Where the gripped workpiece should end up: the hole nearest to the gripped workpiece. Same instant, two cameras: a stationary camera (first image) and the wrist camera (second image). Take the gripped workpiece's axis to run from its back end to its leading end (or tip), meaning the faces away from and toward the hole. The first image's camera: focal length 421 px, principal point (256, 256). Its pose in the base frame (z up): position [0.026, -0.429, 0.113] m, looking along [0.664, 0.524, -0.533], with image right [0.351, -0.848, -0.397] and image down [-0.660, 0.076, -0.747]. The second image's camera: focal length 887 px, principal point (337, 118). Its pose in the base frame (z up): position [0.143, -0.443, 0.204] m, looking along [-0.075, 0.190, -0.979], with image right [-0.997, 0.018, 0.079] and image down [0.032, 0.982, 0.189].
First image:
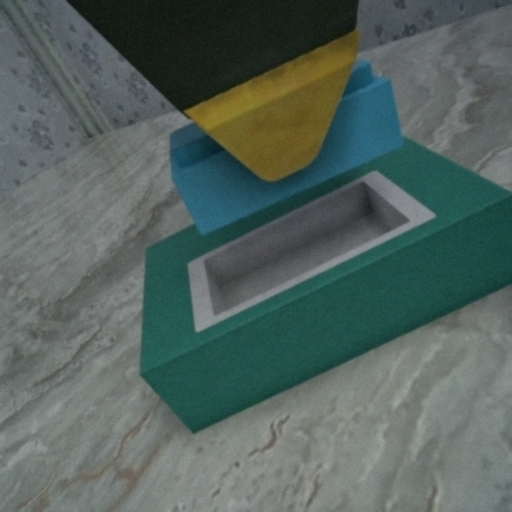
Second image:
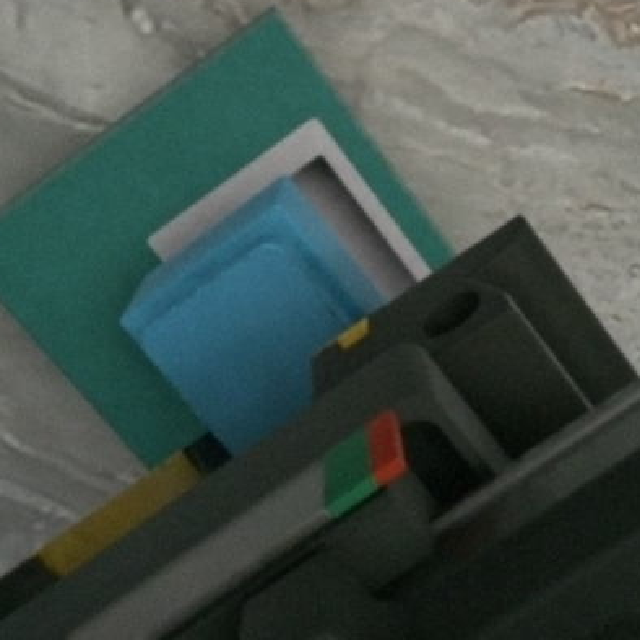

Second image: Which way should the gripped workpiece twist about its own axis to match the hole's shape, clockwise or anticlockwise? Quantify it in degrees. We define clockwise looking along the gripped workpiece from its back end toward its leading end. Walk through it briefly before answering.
Across its leading end, its midline runs from (254, 410) to (394, 311)
Matched to the hole, that would run from (253, 409) to (395, 312)
So it's rolled about 1° anticlockwise
So: 1° clockwise
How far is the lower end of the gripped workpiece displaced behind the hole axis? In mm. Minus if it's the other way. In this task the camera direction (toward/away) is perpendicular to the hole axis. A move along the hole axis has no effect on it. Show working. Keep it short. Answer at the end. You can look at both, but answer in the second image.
The second image: leading end at (323, 361), hole at (348, 329)
The first image: leading end at (288, 175), hole at (295, 242)
Let g be the gap along the axis, d the offset away from the second image's camera, and s the offset to the right in the second image
s ≈ -5.7 mm
In the second image it looks 4.6 mm out along the axis: 0.42 g + 0.91 d + 0.03 s = 4.6
In the first image it looks 20.3 mm out along the axis: 0.84 g + 0.21 d - 0.5 s = 20.3
Solving: g = 22.0 mm, d = -4.9 mm
So: -4.9
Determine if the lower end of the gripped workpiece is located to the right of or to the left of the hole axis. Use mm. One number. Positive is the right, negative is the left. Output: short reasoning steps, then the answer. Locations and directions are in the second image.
Leading end at (323, 361), hole at (348, 329)
Gap along the axis ≈ 22.1 mm
Pushed straight in, it lands at (317, 312)
Its miss has a component of 27.8 px to the left
Scale that way ≈ 4.89 px/mm
Offset = 27.8 / 4.89 = 5.7 mm
So: -5.7
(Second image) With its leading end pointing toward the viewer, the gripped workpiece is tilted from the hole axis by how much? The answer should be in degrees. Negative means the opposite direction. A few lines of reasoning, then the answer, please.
If it were straight, the gripped workpiece would be seen about 26° from end-on
It's seen about 26° from end-on
Its back end leans 26 - 26 = 0°
So: 0
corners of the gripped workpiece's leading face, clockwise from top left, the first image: (194, 200), (359, 125), (405, 145), (201, 236)
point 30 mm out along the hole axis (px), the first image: (261, 167)
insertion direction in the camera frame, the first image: [0.40, 0.75, 0.53]
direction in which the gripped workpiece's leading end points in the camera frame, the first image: [0.36, 0.80, 0.48]
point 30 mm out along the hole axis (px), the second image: (364, 402)
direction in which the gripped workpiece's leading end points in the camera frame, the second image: [0.00, -0.18, 0.98]
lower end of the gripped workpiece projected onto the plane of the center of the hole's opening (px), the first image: (311, 229)
